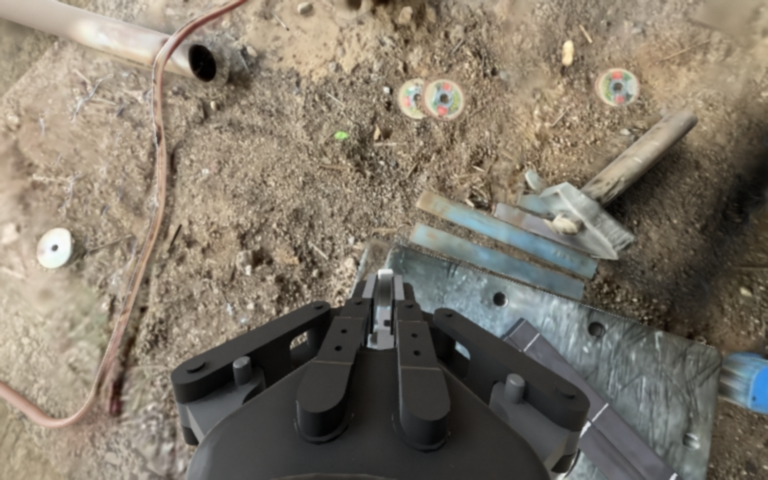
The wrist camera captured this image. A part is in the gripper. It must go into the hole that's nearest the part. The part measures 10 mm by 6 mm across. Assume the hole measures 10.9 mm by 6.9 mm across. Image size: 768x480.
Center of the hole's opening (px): (390, 323)
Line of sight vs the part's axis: 51.2°
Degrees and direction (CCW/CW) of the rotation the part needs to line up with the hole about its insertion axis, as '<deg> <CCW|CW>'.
11.8 CW
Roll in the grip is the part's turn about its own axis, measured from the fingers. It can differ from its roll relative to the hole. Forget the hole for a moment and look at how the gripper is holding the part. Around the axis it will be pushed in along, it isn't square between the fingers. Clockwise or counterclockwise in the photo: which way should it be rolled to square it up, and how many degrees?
clockwise, 12.6 degrees
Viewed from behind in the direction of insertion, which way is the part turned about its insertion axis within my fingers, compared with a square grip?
Anticlockwise
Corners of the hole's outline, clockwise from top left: (384, 319), (397, 320), (397, 327), (383, 326)
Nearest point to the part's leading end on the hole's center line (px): (392, 296)
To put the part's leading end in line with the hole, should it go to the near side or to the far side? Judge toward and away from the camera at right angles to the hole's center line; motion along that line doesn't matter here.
Far side
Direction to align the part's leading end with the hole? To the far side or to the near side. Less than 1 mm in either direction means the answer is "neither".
Far side
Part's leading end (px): (384, 304)
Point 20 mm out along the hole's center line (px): (392, 302)
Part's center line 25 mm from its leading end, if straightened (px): (386, 274)
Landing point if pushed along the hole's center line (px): (383, 332)
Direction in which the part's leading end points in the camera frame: [-0.03, 0.92, 0.39]
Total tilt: 0.4°
